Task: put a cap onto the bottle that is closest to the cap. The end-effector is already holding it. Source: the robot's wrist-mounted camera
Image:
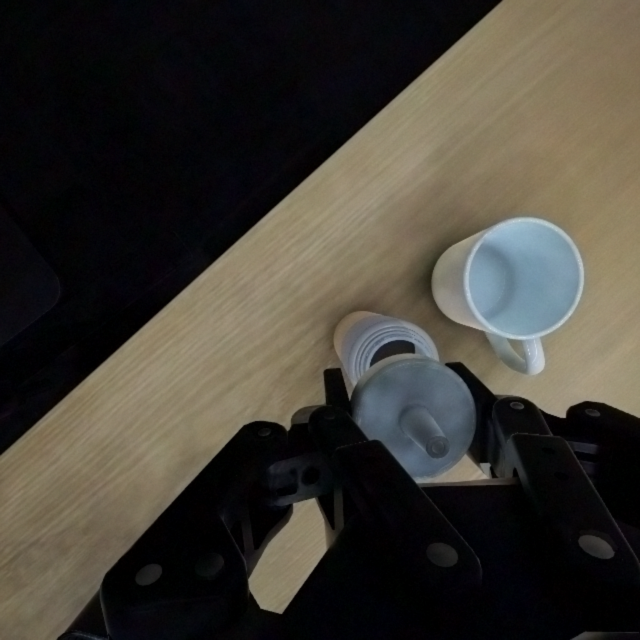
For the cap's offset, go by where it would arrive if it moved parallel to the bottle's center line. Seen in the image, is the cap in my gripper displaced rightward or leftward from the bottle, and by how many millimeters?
Leftward, 12 mm
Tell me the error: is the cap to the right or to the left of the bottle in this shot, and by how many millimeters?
To the left, 12 millimeters
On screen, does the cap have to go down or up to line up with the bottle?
Up
